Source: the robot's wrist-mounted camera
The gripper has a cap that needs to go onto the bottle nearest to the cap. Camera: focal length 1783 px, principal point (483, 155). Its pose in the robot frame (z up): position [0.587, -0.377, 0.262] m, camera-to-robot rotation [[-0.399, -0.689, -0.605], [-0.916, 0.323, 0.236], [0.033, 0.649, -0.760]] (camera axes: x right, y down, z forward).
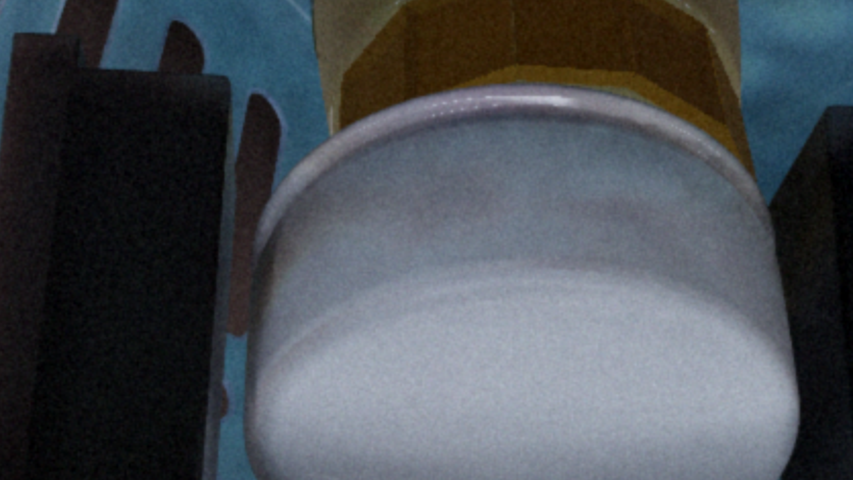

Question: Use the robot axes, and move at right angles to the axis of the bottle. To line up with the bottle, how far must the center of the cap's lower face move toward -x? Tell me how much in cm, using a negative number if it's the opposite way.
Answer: 0.09

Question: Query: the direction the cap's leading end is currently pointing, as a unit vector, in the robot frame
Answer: [0.09, -0.05, -0.99]

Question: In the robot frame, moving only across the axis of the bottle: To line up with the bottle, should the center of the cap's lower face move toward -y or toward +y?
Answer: -y

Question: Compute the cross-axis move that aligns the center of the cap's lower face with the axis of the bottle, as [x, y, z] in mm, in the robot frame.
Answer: [-0.9, -2.4, 0.0]

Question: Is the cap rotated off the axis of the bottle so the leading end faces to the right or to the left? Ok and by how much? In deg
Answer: Right, 1°

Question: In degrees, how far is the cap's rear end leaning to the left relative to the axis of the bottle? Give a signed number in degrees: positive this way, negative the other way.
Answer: 1

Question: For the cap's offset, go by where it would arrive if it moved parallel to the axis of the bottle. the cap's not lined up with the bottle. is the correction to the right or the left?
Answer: to the right

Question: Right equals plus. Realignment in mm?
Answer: 2.6 mm

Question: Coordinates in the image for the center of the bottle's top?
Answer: (544, 234)

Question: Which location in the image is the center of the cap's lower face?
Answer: (513, 265)

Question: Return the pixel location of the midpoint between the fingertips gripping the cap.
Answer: (516, 100)

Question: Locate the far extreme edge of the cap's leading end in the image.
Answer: (526, 416)

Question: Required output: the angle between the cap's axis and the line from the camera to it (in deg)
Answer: 50°

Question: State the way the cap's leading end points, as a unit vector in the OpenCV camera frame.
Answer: [-0.03, -0.72, 0.69]

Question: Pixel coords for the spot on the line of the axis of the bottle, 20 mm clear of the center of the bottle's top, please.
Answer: (562, 435)

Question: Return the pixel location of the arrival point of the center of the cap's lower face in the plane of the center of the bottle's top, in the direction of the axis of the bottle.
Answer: (511, 235)
